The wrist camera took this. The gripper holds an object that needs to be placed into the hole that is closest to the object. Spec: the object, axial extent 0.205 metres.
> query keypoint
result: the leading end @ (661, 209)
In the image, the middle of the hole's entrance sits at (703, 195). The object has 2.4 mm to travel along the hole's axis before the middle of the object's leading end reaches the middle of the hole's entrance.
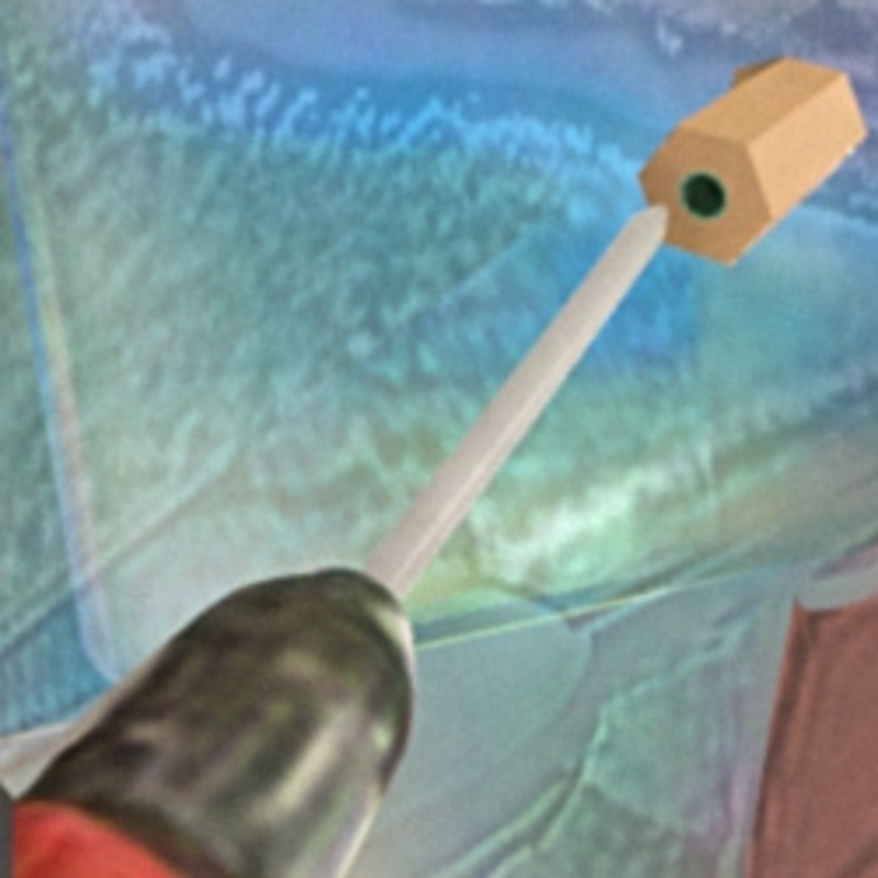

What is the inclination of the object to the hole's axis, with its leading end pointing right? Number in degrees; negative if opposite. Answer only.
-4
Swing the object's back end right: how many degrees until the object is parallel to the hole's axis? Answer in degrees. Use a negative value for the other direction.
-4
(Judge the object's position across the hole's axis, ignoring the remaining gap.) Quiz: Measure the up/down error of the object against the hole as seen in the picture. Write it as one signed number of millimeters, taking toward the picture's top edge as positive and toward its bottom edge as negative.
-3.5 mm
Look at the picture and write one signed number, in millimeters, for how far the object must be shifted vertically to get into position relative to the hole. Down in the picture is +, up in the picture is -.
-3.5 mm
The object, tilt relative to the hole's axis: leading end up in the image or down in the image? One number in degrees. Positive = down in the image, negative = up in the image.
-12
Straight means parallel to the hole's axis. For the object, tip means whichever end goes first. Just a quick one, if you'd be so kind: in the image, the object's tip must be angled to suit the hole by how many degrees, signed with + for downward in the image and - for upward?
+12°
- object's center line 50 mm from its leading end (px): (528, 393)
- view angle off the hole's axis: 27 degrees
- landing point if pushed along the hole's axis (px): (667, 204)
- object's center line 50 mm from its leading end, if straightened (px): (511, 319)
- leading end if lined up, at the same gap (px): (698, 200)
